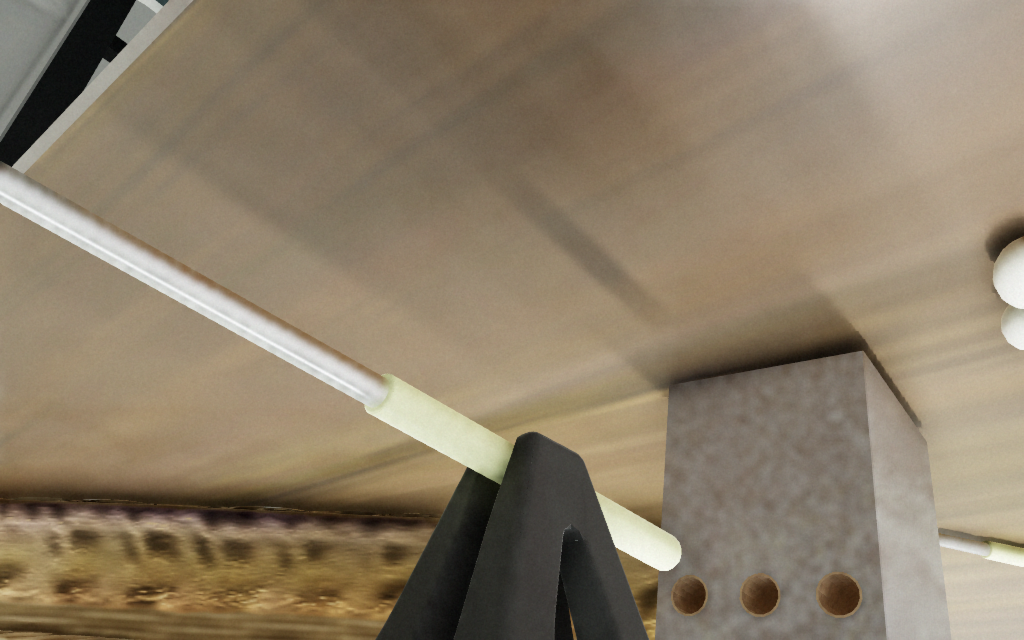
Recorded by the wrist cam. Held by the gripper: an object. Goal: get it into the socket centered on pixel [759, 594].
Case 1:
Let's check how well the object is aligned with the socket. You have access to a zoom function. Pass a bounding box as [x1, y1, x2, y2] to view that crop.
[560, 400, 800, 640]
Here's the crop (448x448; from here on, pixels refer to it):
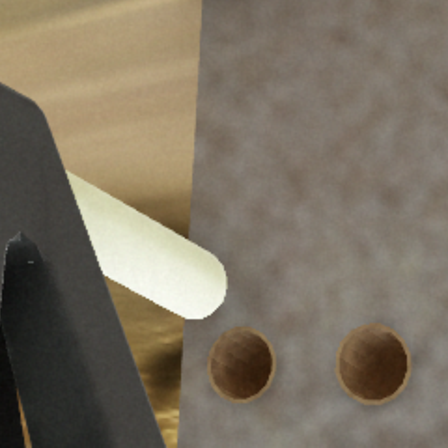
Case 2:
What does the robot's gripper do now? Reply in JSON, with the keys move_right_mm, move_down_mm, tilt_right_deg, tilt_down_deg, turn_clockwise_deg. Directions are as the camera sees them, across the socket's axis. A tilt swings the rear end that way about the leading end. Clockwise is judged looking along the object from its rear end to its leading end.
{"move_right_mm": 9.1, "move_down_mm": 4.2, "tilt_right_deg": 2, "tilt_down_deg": 0, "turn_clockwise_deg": 0}
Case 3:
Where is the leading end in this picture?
[205, 290]
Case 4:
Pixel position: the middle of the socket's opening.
[372, 363]
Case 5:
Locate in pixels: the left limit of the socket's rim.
[339, 370]
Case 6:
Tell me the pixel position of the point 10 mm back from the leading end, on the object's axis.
[156, 262]
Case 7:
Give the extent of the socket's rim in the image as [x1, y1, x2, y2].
[339, 327, 407, 400]
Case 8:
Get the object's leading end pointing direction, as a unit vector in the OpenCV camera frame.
[0.63, 0.47, 0.62]
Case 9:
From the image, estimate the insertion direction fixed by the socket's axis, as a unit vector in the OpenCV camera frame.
[0.60, 0.49, 0.63]
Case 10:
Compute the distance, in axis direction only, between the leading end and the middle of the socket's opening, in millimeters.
21.0
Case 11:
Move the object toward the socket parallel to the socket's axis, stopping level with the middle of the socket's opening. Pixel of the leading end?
[291, 343]
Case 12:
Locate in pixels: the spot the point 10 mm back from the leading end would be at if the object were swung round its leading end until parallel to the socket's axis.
[159, 261]
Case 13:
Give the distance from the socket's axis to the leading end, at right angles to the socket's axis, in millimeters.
10.0
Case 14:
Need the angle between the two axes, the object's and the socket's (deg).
2.1
